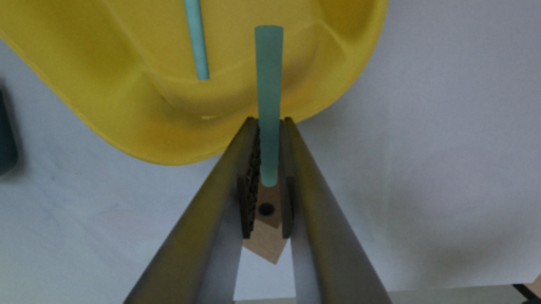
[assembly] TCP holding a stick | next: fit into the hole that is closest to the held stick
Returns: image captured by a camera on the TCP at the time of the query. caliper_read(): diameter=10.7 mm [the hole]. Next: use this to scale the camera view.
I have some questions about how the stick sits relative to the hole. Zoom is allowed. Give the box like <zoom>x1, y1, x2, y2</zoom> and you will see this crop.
<zoom>200, 110, 370, 280</zoom>
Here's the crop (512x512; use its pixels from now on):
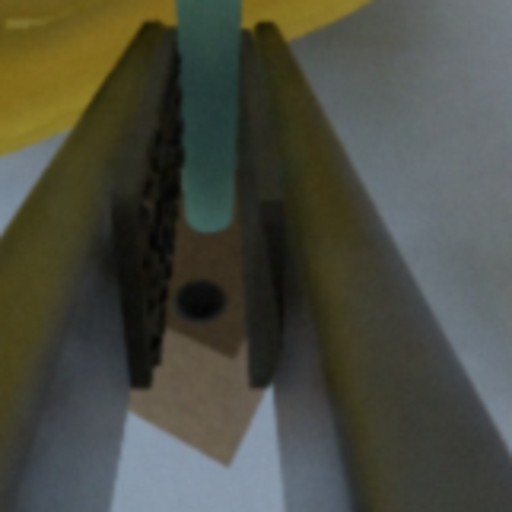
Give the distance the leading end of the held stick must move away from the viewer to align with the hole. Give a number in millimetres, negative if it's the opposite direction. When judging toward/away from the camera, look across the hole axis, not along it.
9.2
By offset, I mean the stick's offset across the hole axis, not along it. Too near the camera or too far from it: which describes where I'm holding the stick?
Too near the camera.
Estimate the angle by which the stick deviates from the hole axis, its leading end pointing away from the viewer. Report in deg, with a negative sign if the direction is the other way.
2
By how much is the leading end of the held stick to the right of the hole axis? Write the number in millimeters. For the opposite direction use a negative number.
1.7
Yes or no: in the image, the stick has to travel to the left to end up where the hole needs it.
Yes
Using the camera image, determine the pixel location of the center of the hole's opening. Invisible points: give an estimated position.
(200,300)
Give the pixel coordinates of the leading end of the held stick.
(209,217)
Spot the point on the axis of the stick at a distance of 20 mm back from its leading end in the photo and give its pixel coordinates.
(209,127)
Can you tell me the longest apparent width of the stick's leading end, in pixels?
48
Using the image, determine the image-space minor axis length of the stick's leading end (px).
31
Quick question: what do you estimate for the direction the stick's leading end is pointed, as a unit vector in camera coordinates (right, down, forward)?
[0.00, 0.87, 0.49]
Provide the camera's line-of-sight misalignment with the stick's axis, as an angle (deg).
50
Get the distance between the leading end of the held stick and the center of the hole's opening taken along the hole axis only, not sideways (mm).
31.6
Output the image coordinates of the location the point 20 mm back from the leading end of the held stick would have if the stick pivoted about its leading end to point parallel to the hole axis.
(210,125)
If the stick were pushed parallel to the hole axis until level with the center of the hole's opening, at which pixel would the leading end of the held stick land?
(207,332)
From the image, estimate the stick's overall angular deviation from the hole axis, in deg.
2
